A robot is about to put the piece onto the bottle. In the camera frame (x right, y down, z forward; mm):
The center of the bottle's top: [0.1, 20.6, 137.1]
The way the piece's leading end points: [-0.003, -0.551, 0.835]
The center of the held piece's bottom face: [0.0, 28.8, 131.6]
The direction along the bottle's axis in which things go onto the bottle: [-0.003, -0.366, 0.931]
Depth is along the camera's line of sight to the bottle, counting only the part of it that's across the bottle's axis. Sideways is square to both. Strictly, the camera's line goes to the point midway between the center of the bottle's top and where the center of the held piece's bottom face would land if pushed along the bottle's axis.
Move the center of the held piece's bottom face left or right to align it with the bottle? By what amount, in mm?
0.2 mm right
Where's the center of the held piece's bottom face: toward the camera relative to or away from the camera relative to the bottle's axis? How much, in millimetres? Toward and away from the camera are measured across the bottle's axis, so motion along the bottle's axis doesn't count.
5.6 mm away
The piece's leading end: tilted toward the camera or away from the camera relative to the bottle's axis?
toward
